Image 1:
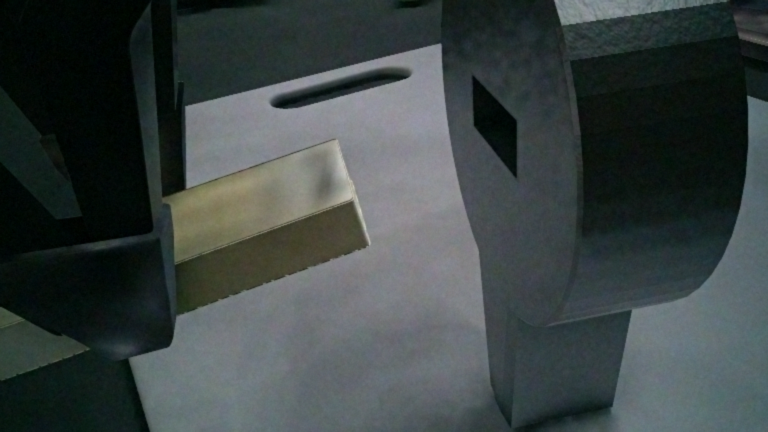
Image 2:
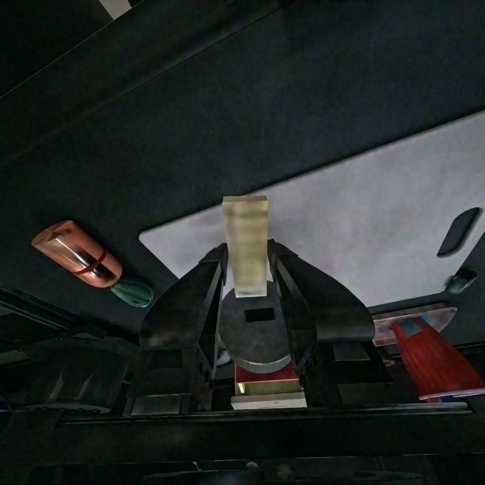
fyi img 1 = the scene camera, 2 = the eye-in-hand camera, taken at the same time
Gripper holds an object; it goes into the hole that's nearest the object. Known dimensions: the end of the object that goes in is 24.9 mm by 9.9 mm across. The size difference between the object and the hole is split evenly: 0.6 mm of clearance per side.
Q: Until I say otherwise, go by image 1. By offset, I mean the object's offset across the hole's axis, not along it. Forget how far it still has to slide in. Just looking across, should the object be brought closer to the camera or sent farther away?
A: farther away
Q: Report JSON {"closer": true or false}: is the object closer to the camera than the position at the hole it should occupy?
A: {"closer": true}
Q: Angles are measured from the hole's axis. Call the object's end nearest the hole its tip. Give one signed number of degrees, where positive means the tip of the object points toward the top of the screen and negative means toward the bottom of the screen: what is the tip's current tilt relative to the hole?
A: 10
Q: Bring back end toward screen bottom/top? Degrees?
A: Toward screen top, 10°
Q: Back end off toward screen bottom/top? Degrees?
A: Toward screen bottom, 10°
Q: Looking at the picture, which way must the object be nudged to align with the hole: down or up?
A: Up
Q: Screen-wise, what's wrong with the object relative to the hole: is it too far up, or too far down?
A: It's too far down on the screen.
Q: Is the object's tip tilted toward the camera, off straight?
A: Yes.
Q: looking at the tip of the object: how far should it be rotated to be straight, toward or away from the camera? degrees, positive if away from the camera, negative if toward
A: +6°
